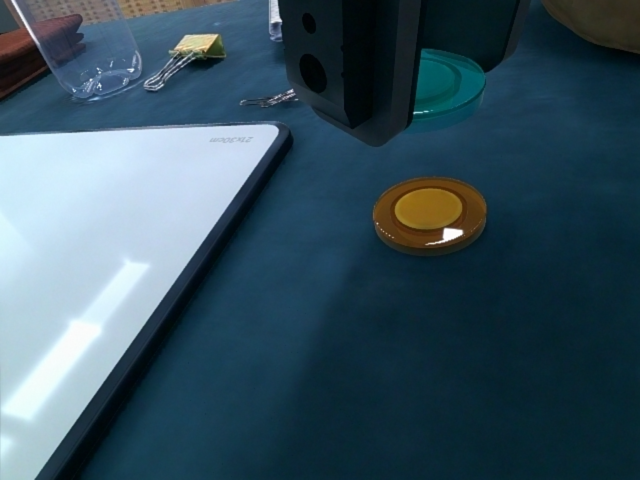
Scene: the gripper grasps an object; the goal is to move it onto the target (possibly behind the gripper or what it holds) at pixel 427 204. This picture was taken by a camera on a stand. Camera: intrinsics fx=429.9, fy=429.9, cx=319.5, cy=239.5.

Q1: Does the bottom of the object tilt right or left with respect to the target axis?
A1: left
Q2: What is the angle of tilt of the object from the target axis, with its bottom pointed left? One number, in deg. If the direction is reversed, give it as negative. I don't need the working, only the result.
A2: 5
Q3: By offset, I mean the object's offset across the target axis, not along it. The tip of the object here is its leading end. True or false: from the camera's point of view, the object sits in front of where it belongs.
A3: True
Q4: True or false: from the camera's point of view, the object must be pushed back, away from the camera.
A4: True
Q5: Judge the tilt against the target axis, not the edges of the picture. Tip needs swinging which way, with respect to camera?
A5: Toward the camera.
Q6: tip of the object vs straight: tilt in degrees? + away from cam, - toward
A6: +4°
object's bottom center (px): [409, 101]
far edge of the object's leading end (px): [409, 70]
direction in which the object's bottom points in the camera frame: [0.12, 0.69, 0.71]
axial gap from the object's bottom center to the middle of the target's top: 0.032 m
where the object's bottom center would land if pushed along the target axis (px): [417, 213]
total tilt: 6°
